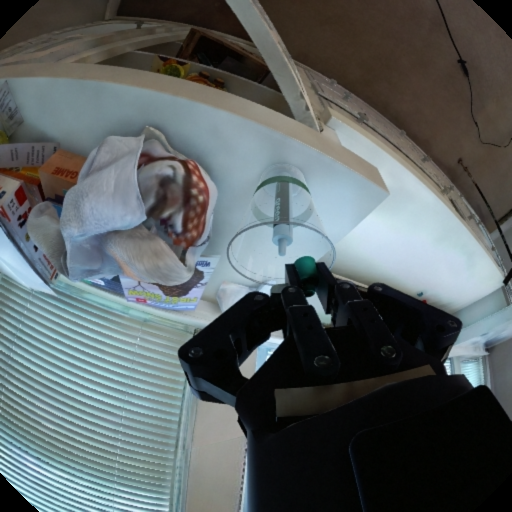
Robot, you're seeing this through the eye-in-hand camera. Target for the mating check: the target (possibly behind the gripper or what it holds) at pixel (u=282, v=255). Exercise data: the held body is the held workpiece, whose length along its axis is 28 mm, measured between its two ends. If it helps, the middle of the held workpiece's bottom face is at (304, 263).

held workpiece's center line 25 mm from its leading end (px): (307, 290)
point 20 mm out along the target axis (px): (281, 276)
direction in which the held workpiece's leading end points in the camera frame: [0.03, -0.74, 0.67]
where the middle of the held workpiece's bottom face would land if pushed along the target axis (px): (303, 249)

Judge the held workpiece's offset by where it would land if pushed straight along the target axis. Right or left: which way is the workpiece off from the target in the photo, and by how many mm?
Right, 17.6 mm

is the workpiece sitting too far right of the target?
yes

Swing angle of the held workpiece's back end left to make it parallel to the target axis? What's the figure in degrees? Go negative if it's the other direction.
4.3

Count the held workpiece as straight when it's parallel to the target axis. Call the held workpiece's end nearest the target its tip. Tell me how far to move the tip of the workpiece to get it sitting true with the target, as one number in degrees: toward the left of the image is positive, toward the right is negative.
-4.3°

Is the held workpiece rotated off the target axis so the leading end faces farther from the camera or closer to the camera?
farther

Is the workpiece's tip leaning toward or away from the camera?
It's leaning away from the camera.

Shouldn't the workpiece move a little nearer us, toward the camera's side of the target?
No

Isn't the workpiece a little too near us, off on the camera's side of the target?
Yes
